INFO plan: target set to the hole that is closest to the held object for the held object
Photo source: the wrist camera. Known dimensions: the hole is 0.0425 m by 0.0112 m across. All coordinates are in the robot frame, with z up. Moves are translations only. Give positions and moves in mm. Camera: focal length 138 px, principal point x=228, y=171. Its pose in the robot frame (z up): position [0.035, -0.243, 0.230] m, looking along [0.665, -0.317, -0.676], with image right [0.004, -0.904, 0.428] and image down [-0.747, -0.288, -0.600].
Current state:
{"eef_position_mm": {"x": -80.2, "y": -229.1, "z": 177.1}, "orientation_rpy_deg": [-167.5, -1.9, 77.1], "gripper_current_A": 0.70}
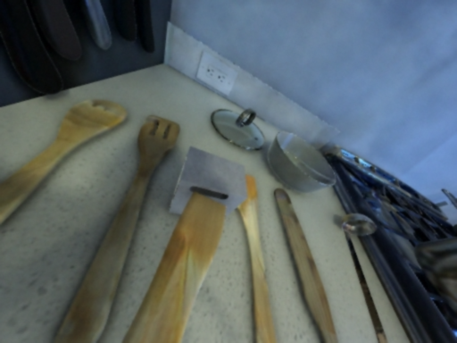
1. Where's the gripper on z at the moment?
177.1 mm

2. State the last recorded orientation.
[-167.5, -1.9, 77.1]

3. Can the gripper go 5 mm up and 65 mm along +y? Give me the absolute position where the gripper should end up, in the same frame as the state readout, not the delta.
{"x": -80.2, "y": -164.1, "z": 182.1}
